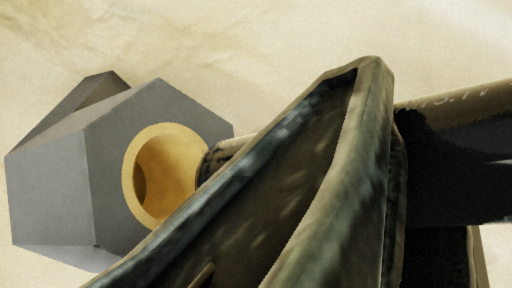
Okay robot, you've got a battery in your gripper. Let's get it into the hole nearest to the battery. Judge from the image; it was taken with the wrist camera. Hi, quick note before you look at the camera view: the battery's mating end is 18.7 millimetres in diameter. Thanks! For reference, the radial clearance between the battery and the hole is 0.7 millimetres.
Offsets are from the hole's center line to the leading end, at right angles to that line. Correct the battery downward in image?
No

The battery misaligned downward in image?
Yes

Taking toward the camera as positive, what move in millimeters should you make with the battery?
2 mm

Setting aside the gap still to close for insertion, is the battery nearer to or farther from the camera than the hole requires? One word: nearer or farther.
farther

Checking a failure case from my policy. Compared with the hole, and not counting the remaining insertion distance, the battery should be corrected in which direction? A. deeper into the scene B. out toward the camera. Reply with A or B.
B
